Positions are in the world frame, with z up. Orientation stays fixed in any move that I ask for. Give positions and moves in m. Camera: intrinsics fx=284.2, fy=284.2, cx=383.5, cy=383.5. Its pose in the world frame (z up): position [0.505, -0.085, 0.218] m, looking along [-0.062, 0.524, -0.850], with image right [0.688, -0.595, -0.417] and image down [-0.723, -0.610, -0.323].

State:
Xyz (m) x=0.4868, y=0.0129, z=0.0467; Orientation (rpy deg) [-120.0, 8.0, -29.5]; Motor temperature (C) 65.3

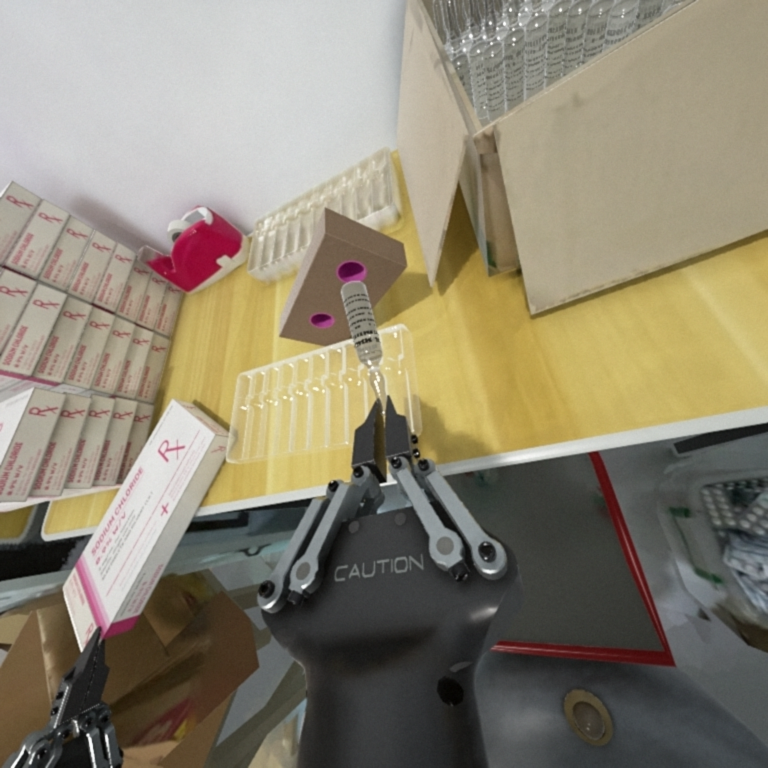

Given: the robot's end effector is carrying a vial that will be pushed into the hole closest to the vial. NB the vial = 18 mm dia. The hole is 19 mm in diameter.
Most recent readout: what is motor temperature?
65.3 C
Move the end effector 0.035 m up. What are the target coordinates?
x=0.4868, y=0.0129, z=0.0817
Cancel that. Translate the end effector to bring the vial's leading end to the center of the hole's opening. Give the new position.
x=0.4934, y=0.0175, z=0.0521
